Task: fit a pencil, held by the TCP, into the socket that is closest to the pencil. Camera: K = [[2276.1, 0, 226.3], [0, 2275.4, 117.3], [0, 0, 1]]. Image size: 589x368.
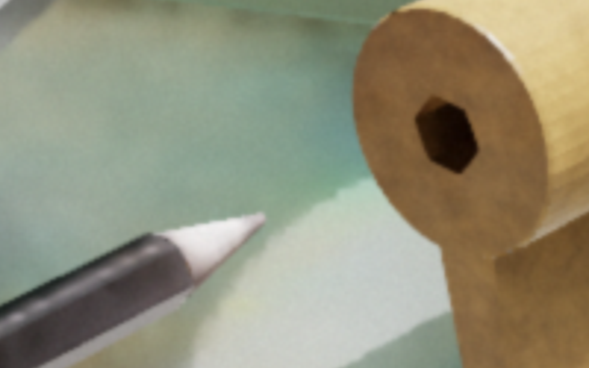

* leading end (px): (262, 218)
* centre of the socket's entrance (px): (446, 134)
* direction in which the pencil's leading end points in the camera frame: [0.70, -0.33, 0.63]
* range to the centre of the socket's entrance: 23.0 cm
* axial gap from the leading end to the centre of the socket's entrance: 26.4 mm
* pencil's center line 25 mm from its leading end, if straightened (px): (53, 317)
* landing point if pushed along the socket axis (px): (454, 127)
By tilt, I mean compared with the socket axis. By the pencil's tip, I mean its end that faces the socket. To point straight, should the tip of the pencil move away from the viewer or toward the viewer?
toward
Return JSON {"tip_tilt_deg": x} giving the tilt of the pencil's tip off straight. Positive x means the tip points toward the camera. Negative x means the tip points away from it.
{"tip_tilt_deg": -2}
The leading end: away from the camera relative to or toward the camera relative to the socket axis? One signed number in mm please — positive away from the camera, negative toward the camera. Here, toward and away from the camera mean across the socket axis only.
-1.5
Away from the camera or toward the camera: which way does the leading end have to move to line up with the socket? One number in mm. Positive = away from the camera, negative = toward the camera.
1.5
